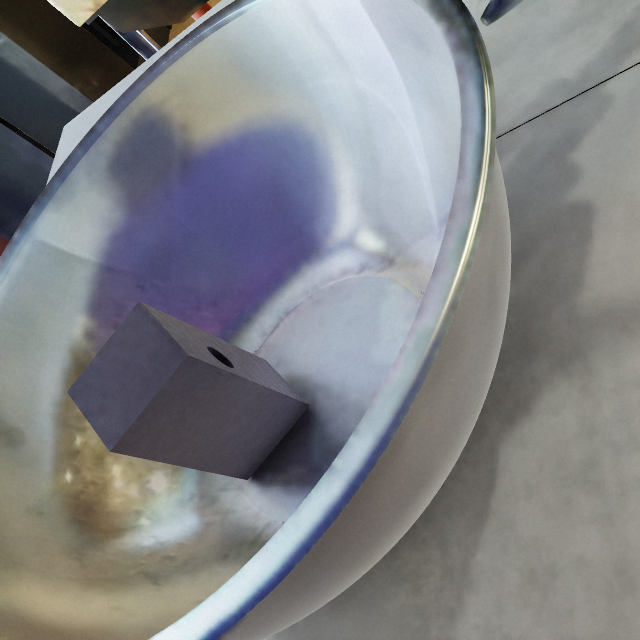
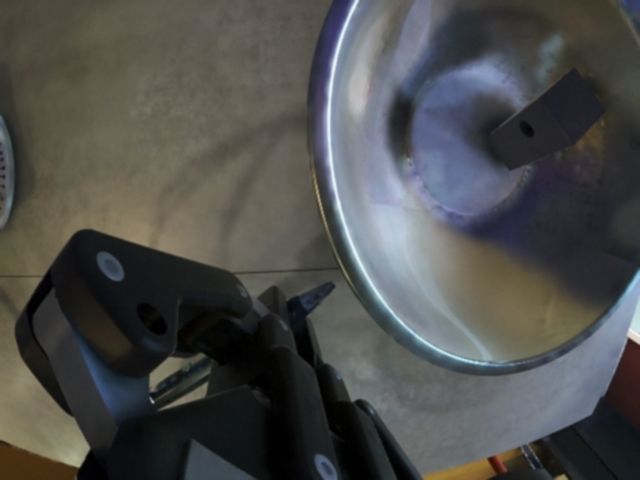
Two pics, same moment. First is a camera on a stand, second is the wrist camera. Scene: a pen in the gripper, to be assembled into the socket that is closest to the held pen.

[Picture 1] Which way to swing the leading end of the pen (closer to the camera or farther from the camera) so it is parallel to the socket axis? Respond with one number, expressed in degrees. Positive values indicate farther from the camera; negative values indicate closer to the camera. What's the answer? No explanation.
+3
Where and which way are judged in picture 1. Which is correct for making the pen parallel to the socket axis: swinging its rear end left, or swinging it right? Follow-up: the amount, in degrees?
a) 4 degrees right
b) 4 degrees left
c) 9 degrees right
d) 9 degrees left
b
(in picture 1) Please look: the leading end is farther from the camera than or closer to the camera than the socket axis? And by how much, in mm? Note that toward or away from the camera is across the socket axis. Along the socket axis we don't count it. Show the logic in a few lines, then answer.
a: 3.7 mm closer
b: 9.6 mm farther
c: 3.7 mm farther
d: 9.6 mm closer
Picture 1: leading end at (484, 21), socket at (220, 357)
Picture 2: leading end at (334, 283), socket at (526, 129)
Let g be the gap along the axis, d the offset away from picture 1's camera, and s the offset to the right in picture 1
s ≈ -1.7 mm
In picture 1 it looks 109.5 mm out along the axis: 0.98 g + 0.2 d = 109.5
In picture 2 it looks -0.5 mm across the axis (down is positive): 0.53 d - 0.85 s = -0.5
Solving: g = 112.5 mm, d = -3.7 mm
=> a
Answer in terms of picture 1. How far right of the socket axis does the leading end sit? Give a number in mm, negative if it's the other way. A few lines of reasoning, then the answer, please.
Leading end at (484, 21), socket at (220, 357)
Gap along the axis ≈ 112.5 mm
Pushed straight in, it lands at (214, 355)
Its miss has a component of 6.1 px left
Scale that way ≈ 3.67 px/mm
Offset = 6.1 / 3.67 = 1.7 mm
=> -1.7
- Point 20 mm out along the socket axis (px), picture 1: (266, 301)
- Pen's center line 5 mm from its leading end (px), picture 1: (497, 7)
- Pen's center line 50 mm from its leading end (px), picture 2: (245, 343)
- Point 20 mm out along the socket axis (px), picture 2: (499, 152)
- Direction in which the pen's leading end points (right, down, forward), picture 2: [0.79, -0.59, -0.19]
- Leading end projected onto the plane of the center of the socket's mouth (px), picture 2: (529, 125)
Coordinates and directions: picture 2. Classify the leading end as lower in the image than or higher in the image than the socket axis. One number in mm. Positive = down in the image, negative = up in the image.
-0.5
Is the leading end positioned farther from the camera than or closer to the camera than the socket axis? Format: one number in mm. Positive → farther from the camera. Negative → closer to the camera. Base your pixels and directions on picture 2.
-4.0
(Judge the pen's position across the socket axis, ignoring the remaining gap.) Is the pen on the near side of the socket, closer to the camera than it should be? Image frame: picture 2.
Yes
